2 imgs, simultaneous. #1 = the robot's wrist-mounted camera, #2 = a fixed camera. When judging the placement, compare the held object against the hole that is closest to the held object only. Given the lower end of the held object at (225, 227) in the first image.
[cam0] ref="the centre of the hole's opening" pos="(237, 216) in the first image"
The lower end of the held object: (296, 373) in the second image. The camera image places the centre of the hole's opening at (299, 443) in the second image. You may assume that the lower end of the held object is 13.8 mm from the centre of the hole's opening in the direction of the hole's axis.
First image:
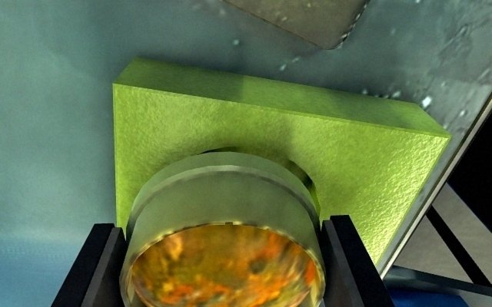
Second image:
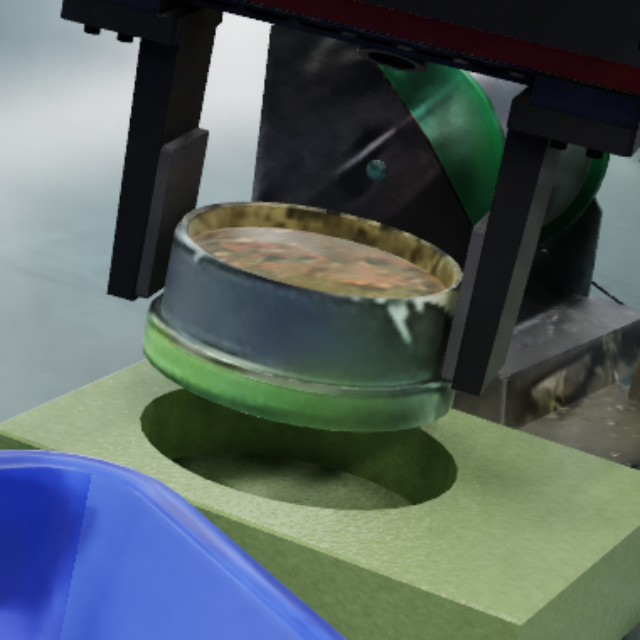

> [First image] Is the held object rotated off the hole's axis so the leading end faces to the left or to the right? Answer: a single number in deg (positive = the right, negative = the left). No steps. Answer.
-1
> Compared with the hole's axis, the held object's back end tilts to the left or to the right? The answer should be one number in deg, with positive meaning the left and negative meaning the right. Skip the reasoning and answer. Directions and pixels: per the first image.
-1
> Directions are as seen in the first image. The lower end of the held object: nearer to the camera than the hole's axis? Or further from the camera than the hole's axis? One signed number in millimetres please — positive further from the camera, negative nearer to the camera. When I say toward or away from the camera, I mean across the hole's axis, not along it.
-7.3
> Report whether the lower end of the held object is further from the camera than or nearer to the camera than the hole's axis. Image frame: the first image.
nearer
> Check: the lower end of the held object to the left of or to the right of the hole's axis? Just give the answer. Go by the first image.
left
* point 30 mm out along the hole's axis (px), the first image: (238, 272)
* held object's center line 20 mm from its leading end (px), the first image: (224, 267)
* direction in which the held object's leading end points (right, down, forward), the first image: [-0.05, -0.53, 0.84]
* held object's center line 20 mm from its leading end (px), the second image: (312, 293)
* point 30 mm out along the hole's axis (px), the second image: (321, 322)
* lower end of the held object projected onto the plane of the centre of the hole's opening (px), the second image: (286, 427)
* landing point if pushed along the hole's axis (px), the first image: (225, 204)
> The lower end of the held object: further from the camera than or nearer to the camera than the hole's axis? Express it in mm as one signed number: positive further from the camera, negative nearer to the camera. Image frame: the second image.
+8.4
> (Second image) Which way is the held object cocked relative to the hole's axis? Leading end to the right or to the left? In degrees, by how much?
1 deg left
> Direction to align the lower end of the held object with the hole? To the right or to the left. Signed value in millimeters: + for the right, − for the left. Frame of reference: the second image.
+3.4
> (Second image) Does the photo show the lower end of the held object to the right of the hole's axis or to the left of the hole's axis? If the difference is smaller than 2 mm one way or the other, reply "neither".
left
